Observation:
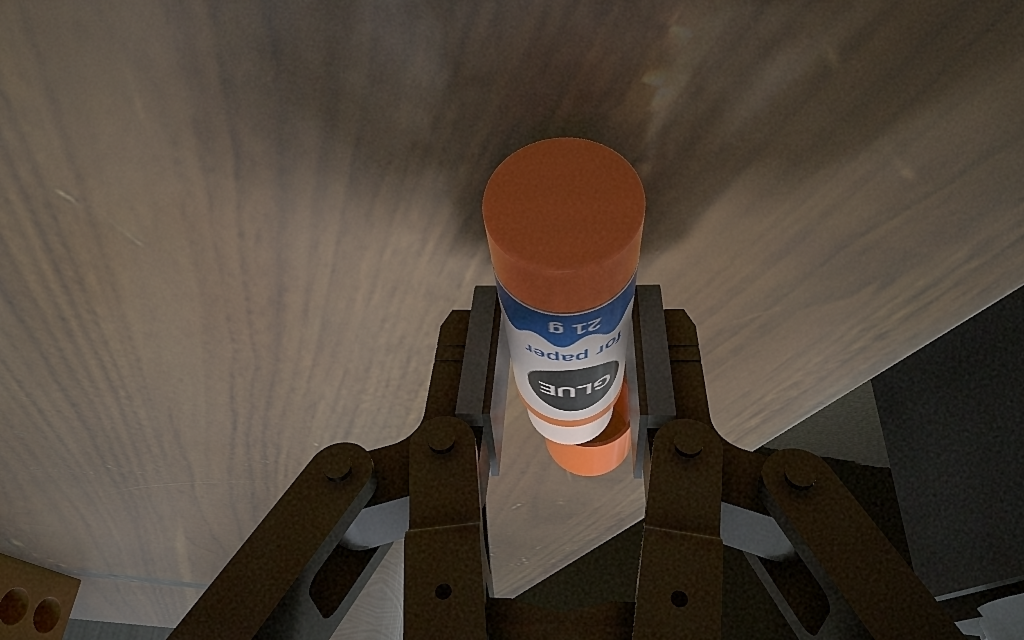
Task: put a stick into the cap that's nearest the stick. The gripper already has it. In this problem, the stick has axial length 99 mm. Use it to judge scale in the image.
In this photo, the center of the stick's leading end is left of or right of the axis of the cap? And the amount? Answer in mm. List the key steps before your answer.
Leading end at (569, 403), cap at (588, 402)
Gap along the axis ≈ 4.2 mm
Pushed straight in, it lands at (570, 409)
Its miss has a component of 18.9 px left
Scale that way ≈ 3.43 px/mm
Offset = 18.9 / 3.43 = 5.5 mm
Answer: 5.5 mm left
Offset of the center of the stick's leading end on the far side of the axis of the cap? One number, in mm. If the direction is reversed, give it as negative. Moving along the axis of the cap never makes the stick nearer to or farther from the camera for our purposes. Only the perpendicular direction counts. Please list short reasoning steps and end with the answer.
Leading end at (569, 403), cap at (588, 402)
Gap along the axis ≈ 4.2 mm
Pushed straight in, it lands at (570, 409)
Its miss has a component of 6.8 px toward the camera
Scale that way ≈ 3.12 px/mm
Offset = 6.8 / 3.12 = 2.2 mm
Answer: -2.2
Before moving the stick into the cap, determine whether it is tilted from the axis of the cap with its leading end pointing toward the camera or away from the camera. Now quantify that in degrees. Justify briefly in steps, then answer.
If it were straight, the stick would be seen about 25° from end-on
It's seen about 20° from end-on
Its back end leans 25 - 20 = 5° toward the camera, so its leading end points away from the camera
Answer: 5° away
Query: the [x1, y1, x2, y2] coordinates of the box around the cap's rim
[546, 365, 631, 442]
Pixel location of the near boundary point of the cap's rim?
(589, 443)
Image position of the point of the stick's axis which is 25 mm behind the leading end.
(568, 369)
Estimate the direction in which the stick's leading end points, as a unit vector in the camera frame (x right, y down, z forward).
[0.08, 0.45, 0.89]
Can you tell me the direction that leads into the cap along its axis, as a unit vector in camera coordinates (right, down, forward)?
[0.08, 0.52, 0.85]
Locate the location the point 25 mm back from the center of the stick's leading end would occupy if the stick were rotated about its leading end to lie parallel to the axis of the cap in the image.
(568, 361)
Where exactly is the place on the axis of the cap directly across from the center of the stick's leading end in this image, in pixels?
(589, 396)
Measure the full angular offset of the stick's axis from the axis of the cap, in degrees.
5
